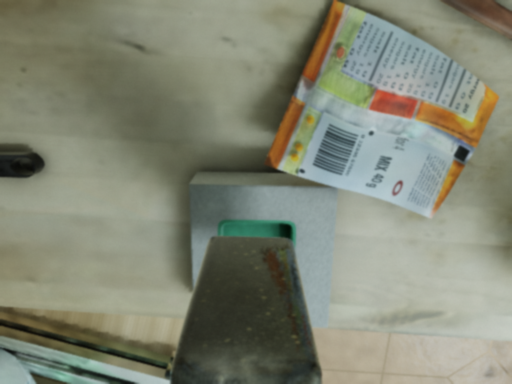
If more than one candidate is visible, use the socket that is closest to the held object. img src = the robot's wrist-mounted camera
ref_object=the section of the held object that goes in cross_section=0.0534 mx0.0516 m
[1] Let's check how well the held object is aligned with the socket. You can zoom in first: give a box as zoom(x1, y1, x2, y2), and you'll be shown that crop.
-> zoom(120, 84, 420, 384)
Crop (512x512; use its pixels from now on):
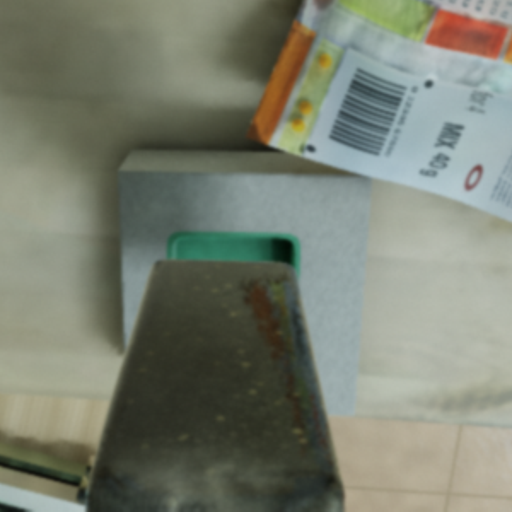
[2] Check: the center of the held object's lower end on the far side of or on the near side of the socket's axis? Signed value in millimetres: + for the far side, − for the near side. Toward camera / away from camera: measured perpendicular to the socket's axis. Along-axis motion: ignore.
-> -12.1
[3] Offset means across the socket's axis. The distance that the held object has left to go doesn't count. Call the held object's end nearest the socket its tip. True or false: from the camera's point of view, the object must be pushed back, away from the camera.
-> True
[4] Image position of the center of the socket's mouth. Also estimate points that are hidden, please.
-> (232, 291)
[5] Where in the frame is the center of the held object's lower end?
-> (221, 322)
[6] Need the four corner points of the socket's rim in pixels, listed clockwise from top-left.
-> (171, 235), (295, 238), (291, 345), (172, 342)
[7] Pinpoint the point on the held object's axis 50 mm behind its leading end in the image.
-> (219, 402)
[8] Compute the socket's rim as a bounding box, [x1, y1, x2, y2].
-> [171, 235, 295, 345]
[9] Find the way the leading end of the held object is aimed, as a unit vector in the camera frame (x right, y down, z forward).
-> [0.00, -0.28, 0.96]
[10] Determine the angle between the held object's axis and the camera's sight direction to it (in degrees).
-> 27.9 degrees
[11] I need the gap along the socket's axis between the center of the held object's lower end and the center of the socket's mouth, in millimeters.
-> 52.0 mm
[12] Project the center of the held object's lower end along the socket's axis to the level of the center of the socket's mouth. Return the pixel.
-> (225, 266)
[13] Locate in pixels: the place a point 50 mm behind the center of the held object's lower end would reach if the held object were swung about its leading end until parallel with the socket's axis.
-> (216, 402)
